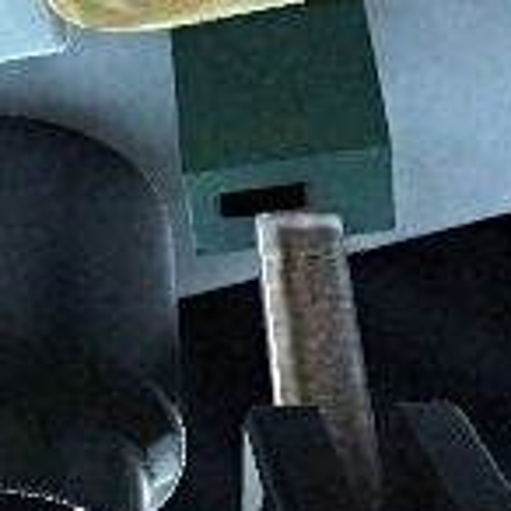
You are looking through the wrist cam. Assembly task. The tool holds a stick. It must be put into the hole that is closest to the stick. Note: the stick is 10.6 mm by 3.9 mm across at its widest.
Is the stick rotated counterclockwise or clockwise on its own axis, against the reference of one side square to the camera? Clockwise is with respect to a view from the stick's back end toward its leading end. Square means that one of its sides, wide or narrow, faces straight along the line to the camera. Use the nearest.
Clockwise
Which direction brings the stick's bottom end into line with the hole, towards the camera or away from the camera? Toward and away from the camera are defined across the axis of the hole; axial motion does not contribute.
Away
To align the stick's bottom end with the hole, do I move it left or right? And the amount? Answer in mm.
4 mm left
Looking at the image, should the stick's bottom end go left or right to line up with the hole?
Left
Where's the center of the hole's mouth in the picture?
(264, 200)
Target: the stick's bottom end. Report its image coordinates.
(296, 220)
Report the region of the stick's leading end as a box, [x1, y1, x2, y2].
[252, 209, 341, 231]
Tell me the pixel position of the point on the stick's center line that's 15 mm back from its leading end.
(309, 313)
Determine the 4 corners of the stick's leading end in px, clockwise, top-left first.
(255, 209), (341, 209), (336, 230), (252, 231)
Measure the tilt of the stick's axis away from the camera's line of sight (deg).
48
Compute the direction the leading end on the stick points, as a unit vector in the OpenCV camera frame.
[0.00, -0.80, 0.60]
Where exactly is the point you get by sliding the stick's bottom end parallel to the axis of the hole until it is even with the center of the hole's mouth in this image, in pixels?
(289, 173)
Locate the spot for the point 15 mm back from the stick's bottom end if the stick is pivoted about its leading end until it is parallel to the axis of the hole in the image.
(309, 312)
